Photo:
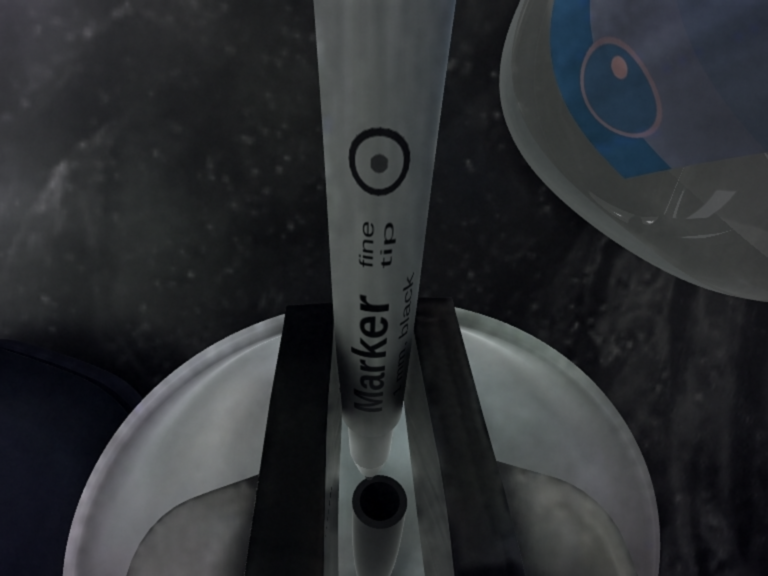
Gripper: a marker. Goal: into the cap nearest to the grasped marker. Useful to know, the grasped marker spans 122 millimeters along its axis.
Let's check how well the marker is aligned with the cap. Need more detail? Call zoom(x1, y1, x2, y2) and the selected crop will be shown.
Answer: zoom(270, 370, 460, 560)
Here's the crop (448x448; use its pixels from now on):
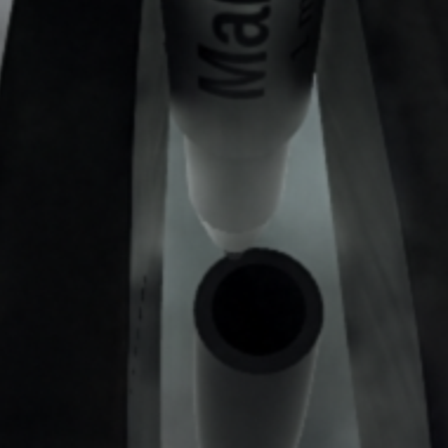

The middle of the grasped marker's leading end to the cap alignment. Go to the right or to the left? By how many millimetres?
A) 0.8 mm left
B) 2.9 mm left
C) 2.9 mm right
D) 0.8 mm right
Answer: C

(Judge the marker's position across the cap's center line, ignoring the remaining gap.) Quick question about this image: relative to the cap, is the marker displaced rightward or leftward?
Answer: It's displaced leftward.

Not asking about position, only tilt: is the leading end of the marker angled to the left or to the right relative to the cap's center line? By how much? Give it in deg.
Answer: 0°

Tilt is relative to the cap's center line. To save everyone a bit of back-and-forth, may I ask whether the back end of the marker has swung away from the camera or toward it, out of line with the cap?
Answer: Toward

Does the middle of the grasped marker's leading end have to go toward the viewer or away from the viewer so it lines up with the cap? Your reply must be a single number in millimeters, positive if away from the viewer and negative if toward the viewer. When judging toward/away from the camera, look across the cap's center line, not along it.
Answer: -3.3

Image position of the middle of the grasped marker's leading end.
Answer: (234, 253)

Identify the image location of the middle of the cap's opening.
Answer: (258, 308)

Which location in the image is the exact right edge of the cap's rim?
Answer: (306, 311)

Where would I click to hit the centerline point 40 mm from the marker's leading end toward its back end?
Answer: (240, 55)

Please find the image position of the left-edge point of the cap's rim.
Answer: (211, 304)

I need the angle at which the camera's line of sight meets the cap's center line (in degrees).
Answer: 29°

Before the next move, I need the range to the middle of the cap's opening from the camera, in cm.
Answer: 11.6 cm

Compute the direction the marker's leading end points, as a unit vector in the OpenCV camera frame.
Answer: [-0.04, 0.67, 0.74]

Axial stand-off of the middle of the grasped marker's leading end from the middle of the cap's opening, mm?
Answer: 3.8 mm

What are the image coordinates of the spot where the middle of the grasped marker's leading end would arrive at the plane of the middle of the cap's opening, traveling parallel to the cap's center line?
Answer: (232, 274)
